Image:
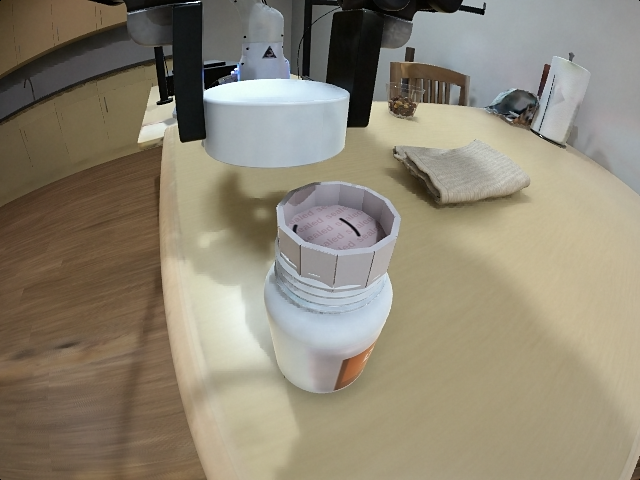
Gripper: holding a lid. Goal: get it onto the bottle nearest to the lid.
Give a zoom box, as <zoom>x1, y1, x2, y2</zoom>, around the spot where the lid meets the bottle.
<zoom>150, 0, 520, 370</zoom>
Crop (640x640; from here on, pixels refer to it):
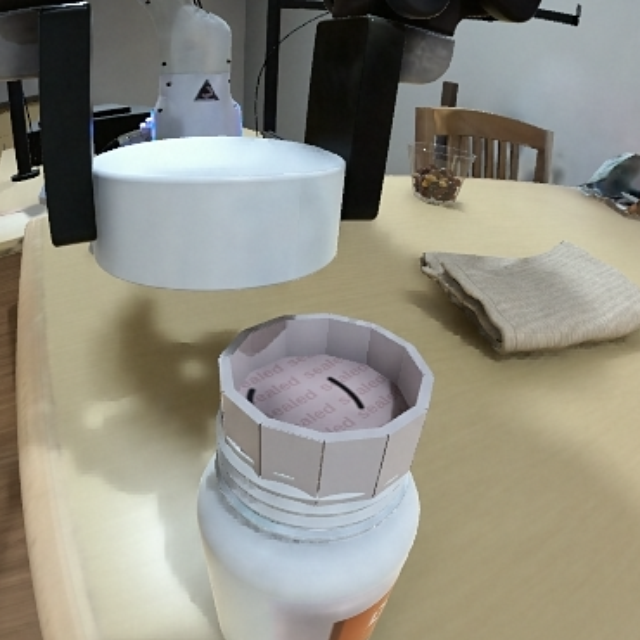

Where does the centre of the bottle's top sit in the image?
(327, 364)

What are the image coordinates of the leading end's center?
(215, 240)

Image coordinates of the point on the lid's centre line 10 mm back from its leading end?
(215, 188)

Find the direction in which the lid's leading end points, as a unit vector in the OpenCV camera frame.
[-0.07, 0.76, 0.65]

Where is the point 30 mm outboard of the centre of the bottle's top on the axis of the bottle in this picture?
(344, 196)

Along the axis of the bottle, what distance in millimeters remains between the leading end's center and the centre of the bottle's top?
16.9 mm

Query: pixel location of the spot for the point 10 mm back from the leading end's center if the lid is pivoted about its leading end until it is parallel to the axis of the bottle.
(214, 188)

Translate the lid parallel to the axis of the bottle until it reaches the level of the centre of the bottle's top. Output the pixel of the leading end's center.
(218, 319)

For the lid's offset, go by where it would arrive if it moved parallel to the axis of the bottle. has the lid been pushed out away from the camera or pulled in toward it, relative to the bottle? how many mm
pushed out away from the camera, 15.3 mm

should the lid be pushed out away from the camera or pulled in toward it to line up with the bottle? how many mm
pulled in toward the camera, 15.3 mm

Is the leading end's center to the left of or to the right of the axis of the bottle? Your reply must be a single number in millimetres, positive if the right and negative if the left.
-20.5

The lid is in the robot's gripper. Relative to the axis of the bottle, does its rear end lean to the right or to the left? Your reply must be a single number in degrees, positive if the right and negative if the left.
1

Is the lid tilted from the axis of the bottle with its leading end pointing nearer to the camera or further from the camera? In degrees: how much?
1° nearer
